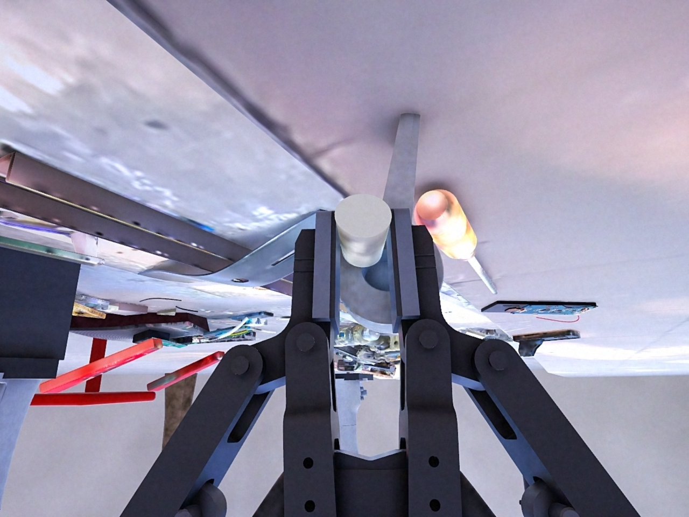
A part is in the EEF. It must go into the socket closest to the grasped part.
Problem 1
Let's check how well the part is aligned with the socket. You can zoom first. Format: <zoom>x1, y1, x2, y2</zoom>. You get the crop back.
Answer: <zoom>290, 110, 490, 310</zoom>
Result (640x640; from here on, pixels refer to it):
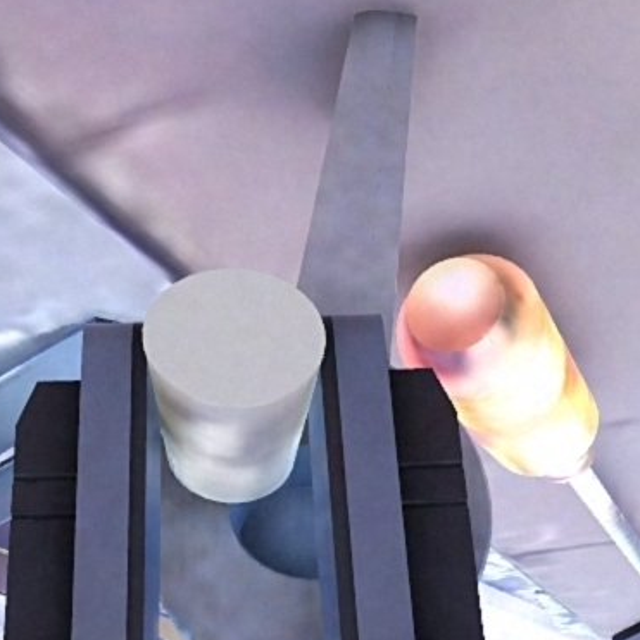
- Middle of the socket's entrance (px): x=312, y=510
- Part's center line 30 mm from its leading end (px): x=234, y=369
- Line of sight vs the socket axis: 15°
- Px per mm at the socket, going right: 8.0
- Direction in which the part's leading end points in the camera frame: [0.03, 0.28, 0.96]
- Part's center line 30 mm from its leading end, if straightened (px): x=212, y=367
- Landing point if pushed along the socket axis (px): x=231, y=460
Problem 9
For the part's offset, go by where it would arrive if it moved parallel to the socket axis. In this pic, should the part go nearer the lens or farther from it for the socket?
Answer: Nearer
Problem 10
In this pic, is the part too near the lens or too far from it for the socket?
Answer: Too far
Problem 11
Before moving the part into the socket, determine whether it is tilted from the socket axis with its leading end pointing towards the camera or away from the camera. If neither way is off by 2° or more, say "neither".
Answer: neither
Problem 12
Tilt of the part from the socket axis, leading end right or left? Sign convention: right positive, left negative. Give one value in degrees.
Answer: -4
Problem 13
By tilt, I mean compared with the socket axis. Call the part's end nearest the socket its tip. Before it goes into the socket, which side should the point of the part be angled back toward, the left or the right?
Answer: It should be angled back toward the right.
